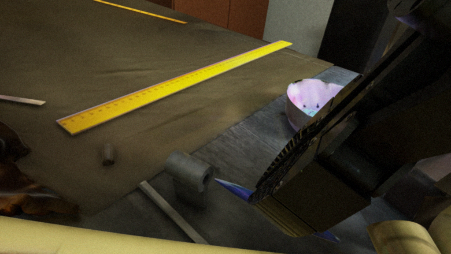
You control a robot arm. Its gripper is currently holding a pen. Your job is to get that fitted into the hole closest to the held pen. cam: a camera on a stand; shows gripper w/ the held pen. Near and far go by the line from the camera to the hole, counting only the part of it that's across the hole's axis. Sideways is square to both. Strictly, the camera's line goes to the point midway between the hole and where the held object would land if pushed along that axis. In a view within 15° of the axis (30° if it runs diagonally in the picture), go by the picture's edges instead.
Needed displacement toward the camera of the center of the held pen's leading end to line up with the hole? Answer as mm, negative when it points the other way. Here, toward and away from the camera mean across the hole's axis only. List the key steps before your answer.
Leading end at x=214, y=179, hole at x=206, y=179
Gap along the axis ≈ 6.3 mm
Pushed straight in, it lands at x=207, y=175
Its miss has a component of 1.0 px toward the camera
Scale that way ≈ 0.51 px/mm
Offset = 1.0 / 0.51 = 2.0 mm
Answer: -2.0
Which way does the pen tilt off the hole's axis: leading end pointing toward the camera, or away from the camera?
toward
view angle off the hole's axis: 69°
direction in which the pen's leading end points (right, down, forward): [-0.88, -0.37, 0.31]
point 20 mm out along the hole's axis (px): x=230, y=191
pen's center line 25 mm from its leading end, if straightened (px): x=246, y=195
